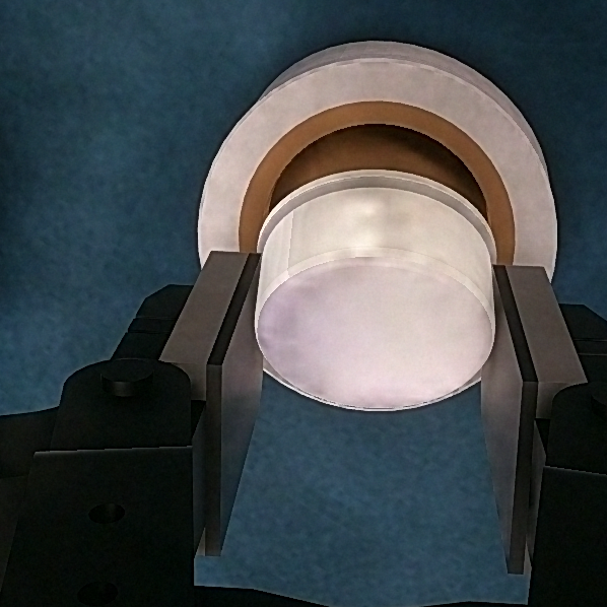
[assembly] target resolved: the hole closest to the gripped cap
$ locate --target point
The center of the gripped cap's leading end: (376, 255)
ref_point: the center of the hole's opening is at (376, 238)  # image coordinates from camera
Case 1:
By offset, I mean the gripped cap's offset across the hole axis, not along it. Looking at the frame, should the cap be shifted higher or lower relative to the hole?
Lower
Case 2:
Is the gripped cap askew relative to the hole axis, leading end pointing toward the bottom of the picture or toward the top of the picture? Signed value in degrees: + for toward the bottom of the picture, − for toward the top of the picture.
-34
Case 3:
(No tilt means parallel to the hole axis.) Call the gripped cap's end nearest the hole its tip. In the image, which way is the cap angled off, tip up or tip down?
Tip up
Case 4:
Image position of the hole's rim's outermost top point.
(376, 123)
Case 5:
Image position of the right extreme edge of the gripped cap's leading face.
(496, 257)
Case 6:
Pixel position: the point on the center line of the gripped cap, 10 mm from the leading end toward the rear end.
(374, 314)
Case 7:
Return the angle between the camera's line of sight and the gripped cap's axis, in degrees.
47 degrees
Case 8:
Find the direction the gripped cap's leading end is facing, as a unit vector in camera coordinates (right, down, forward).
[0.05, -0.65, 0.76]
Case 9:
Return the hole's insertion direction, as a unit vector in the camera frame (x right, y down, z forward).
[0.05, -0.12, 0.99]
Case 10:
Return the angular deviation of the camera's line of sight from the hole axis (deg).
12 degrees
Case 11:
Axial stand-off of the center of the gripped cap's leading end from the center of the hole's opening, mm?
Can't tell exactly when looking along the axis: roughly 1 to 19 mm. A side view would help.
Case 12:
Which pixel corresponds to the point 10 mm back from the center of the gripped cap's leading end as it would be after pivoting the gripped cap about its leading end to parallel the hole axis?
(374, 274)
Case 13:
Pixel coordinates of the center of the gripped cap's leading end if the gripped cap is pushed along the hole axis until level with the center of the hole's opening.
(378, 234)
